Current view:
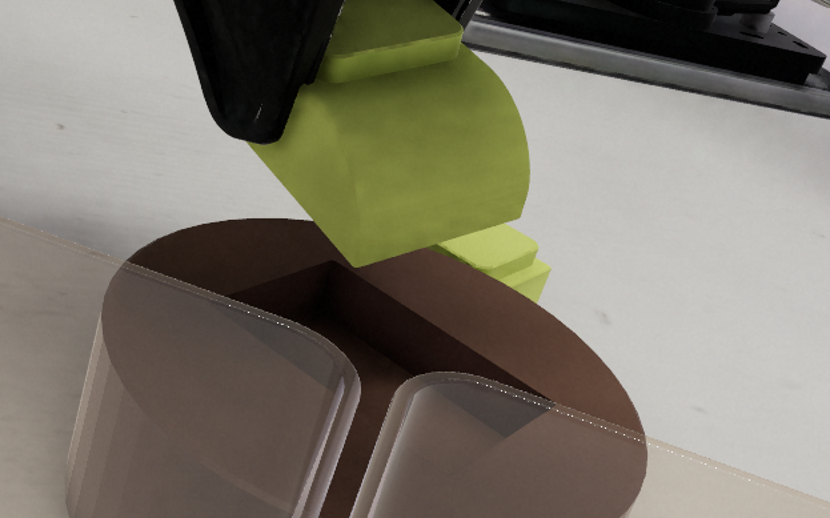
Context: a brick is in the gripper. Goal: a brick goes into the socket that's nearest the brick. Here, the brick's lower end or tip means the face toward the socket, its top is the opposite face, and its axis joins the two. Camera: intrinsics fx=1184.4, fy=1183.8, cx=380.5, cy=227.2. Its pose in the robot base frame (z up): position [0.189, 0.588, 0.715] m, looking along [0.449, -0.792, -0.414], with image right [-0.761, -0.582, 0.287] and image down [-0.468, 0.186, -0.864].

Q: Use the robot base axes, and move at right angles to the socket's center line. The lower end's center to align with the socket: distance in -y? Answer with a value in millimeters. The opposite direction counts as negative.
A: -6.9

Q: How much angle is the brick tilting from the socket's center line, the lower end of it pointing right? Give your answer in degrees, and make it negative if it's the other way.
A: 5

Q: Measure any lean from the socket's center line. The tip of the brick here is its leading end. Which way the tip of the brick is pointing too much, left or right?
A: It points too much to the right.

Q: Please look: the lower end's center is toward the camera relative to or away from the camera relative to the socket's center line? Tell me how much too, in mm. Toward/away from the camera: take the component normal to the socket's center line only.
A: 16.0 mm away

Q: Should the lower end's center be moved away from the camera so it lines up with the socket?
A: no

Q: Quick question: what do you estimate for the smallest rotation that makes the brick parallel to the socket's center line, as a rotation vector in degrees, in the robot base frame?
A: [14, 3, 0]

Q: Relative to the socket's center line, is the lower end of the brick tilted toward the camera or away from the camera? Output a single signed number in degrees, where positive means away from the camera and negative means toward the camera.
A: 14

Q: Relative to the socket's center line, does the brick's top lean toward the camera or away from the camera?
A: toward

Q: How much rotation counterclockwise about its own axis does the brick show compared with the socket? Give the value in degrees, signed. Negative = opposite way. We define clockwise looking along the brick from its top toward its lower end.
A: -16

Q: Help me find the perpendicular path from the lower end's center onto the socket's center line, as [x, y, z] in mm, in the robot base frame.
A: [-20.2, 6.9, 0.0]

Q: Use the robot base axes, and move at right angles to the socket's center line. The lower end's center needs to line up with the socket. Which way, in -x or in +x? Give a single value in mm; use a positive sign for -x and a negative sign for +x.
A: 20.2

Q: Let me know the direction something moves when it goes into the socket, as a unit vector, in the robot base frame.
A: [0.00, 0.00, -1.00]

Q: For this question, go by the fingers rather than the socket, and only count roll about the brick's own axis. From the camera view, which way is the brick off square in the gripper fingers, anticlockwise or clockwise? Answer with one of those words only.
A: clockwise

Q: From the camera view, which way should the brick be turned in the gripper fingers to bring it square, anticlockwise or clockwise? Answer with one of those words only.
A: anticlockwise
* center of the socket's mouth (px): (383, 353)
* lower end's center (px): (357, 154)
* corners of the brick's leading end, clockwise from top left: (203, 94), (360, 63), (522, 219), (354, 270)
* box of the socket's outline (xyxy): [206, 259, 557, 475]
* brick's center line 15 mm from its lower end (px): (373, 77)
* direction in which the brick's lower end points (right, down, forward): [-0.17, 0.77, 0.62]
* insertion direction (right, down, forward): [-0.29, 0.86, 0.41]
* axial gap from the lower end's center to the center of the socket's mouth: 24.8 mm
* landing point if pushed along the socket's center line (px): (317, 282)
